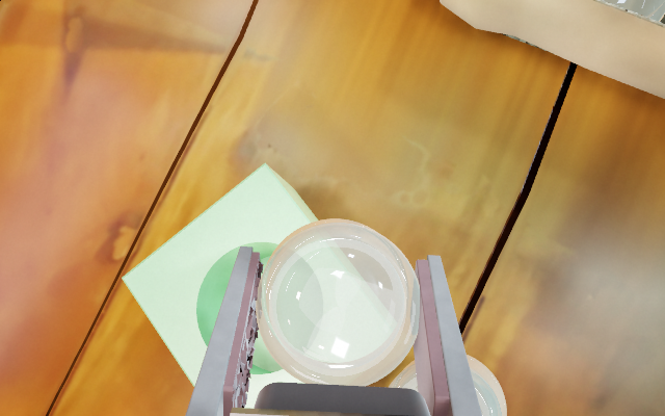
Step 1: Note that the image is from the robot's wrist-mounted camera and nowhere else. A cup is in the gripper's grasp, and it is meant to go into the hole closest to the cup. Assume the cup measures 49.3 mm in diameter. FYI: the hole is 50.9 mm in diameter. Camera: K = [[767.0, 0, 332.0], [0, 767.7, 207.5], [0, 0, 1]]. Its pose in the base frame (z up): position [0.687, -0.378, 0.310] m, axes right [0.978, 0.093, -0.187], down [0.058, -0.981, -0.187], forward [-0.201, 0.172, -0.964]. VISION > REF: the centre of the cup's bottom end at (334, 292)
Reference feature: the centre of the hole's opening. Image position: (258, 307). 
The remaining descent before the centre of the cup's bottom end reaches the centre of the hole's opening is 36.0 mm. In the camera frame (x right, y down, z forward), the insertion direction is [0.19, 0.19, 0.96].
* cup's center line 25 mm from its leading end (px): (336, 297)
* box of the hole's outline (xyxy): [196, 242, 323, 374]
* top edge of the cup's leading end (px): (335, 218)
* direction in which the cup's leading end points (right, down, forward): [-0.01, 0.06, 1.00]
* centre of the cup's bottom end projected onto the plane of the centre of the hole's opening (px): (352, 300)
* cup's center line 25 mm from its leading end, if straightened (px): (319, 286)
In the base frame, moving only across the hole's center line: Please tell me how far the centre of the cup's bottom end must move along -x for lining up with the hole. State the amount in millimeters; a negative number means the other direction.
36
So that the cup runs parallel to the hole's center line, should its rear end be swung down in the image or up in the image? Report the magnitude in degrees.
8° up
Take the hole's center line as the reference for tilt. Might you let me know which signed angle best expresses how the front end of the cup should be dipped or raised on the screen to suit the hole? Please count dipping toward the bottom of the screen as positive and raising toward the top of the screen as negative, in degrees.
+8°
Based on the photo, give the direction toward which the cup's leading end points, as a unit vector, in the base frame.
[-0.21, 0.11, -0.97]
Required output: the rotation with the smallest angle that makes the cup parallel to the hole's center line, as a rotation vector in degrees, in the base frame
[-7, -12, 0]
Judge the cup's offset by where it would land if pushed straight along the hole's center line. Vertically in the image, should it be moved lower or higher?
Lower
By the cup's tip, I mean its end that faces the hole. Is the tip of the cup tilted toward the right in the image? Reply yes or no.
no
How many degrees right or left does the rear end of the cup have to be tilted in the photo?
11° left.
